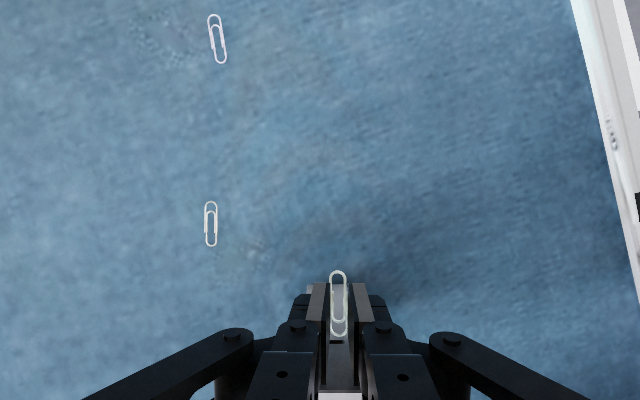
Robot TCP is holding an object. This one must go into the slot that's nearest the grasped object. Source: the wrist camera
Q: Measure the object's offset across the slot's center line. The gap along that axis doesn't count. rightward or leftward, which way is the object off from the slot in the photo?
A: rightward
